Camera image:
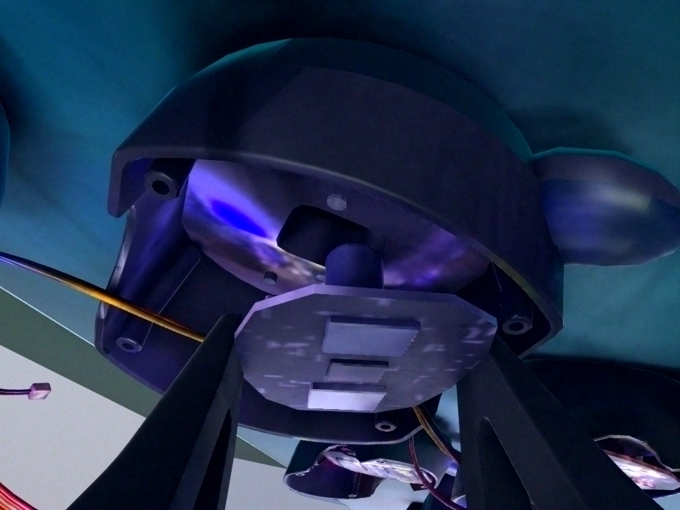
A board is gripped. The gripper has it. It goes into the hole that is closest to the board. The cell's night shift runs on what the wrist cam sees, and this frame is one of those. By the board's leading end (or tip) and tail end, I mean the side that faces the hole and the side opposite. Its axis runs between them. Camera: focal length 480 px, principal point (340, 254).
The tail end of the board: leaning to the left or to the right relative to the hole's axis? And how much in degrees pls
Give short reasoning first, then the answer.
Leading end at (354, 255)
20 mm back along its center line: (353, 346)
If it were straight, that would be at (333, 344)
The difference has a component of 20.1 px to the right
At about 5.29 px/mm, that's 20.1 / 5.29 = 3.8 mm
Its tail end leans asin(3.8 / 20) = 11° that way, so its leading end points to the left
=> Right, 11 deg
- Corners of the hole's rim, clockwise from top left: (297, 199), (396, 239), (355, 278), (271, 246)
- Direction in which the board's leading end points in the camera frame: [0.02, -0.86, 0.51]
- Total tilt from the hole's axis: 11 deg
